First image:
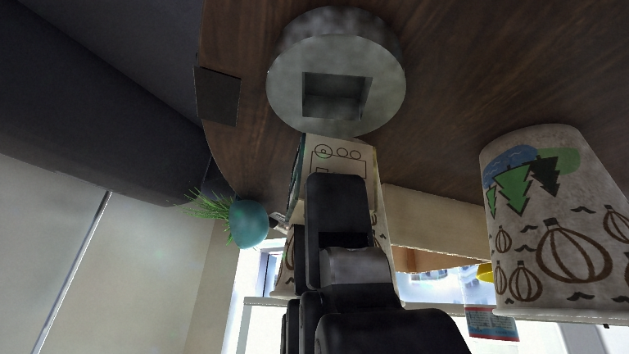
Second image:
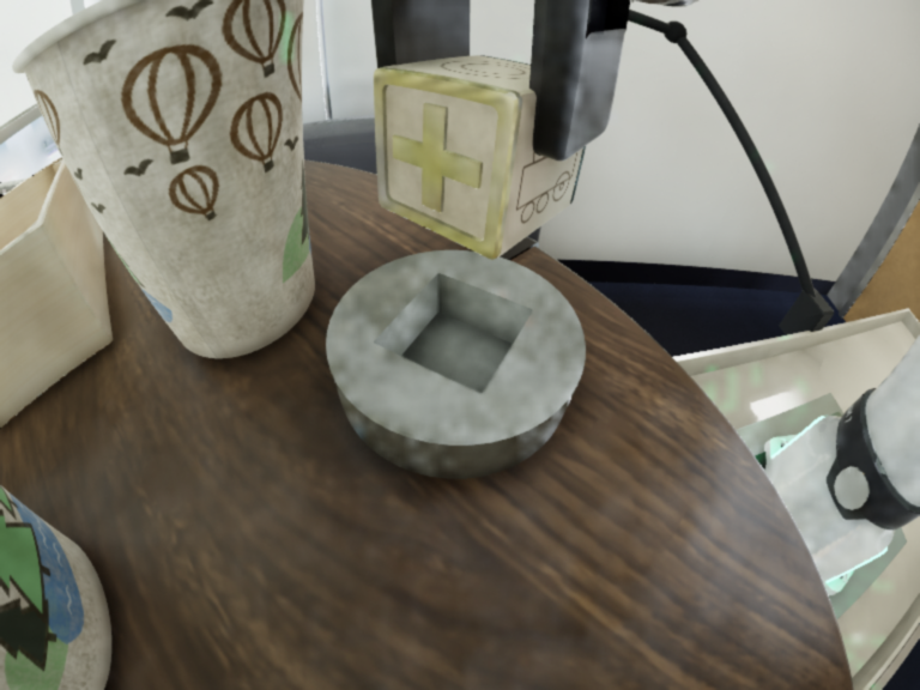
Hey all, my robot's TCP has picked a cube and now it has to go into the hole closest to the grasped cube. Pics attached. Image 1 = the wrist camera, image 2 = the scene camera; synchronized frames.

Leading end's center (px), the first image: (330, 156)
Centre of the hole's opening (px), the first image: (334, 99)
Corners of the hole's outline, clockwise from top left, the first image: (301, 71), (373, 77), (360, 121), (302, 116)
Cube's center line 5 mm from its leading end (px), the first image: (330, 166)
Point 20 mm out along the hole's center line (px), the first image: (332, 129)
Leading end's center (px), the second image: (479, 203)
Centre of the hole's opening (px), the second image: (457, 325)
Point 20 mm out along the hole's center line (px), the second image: (460, 267)
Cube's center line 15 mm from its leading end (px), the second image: (486, 137)
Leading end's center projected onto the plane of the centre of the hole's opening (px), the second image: (468, 328)
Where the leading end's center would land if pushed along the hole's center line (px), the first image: (333, 94)
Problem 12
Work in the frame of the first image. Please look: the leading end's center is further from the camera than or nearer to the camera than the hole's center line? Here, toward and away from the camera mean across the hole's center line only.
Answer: Nearer
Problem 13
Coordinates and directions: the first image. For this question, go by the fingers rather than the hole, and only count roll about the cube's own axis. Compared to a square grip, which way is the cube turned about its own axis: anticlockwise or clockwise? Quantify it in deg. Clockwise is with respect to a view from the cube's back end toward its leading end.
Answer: Clockwise, 0.5°
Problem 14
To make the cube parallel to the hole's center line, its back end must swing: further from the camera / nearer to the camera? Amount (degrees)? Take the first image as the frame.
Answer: Further, 0.7°
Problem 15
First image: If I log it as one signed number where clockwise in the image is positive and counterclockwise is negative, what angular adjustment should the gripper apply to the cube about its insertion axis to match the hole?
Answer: -10.1°
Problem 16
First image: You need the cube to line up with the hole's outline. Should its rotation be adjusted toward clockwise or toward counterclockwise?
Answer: It should be adjusted toward counterclockwise.
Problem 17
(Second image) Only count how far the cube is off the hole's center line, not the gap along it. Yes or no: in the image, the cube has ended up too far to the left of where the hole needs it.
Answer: No
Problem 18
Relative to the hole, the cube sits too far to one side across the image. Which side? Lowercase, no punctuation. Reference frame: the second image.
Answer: right
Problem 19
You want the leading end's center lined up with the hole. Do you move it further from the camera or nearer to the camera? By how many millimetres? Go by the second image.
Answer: Further, 0.9 mm
